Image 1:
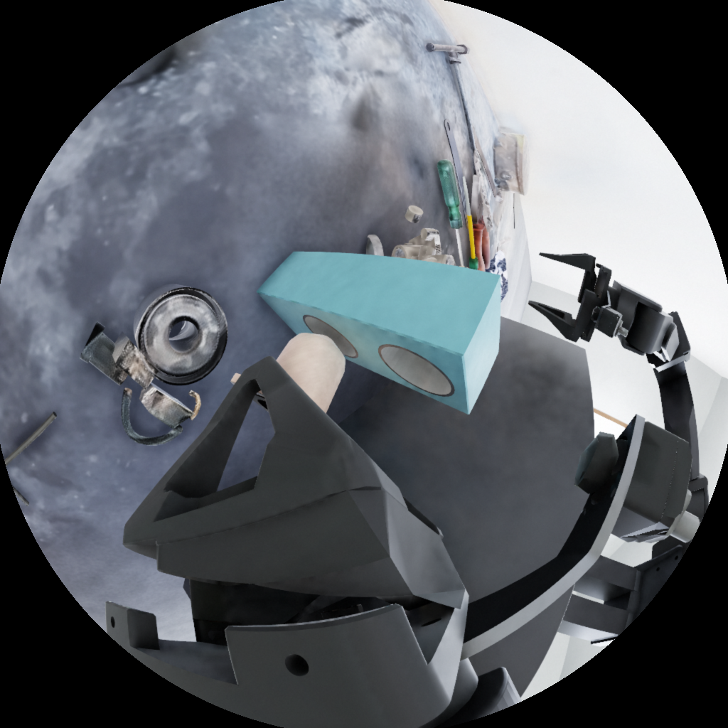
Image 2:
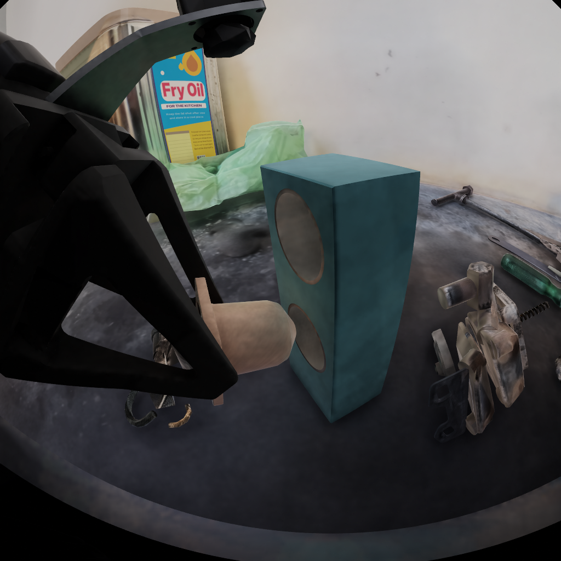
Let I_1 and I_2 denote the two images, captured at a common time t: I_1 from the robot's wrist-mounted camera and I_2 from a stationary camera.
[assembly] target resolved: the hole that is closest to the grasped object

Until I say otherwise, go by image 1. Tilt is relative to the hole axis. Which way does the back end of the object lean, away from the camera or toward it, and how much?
Toward the camera, 13 degrees.
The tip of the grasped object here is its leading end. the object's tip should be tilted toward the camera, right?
yes
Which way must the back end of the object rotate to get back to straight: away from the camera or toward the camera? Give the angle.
Away from the camera, 13°
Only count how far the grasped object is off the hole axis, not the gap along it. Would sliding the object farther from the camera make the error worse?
No
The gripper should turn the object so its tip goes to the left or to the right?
So the tip goes to the right.
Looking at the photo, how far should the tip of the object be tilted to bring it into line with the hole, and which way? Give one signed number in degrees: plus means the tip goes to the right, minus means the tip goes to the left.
6°
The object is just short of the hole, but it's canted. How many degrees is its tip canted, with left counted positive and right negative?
+6°
